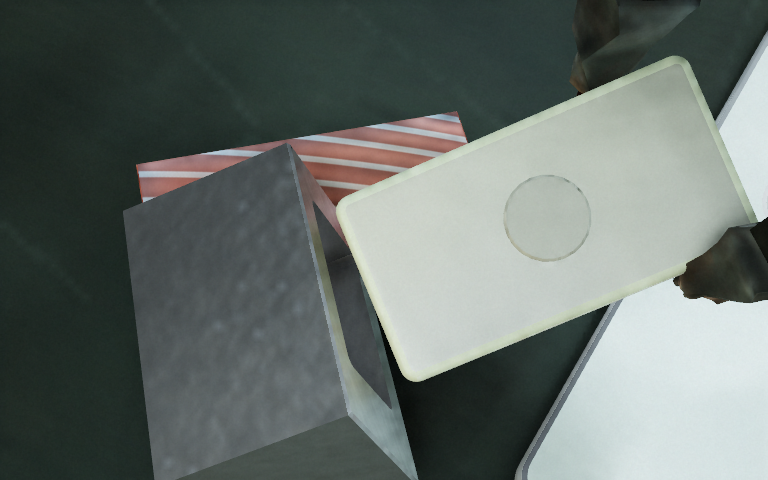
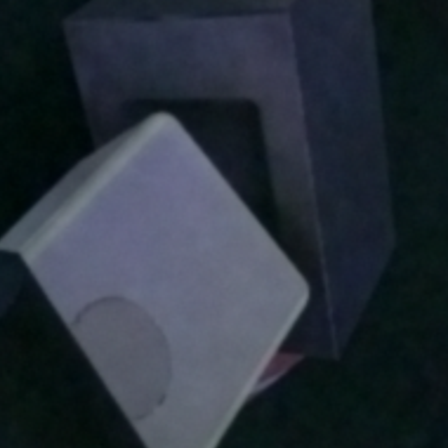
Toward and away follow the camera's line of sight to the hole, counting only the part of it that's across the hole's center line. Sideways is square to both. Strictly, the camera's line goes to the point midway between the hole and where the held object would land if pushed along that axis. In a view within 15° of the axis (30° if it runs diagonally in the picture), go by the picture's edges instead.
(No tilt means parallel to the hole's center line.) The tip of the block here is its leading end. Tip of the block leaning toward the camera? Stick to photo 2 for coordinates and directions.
Yes

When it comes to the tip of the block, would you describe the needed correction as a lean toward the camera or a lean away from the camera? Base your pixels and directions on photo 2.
Away

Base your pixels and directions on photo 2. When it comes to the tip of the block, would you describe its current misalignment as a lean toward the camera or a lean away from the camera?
Toward

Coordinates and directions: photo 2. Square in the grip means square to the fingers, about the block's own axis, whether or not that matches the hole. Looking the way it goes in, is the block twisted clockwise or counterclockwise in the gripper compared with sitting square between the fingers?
It's twisted counterclockwise in the gripper.

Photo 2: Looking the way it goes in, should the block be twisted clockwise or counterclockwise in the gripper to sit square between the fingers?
It should be twisted clockwise in the gripper.

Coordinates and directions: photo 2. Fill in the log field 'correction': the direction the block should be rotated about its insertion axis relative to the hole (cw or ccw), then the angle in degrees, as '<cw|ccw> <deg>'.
cw 29
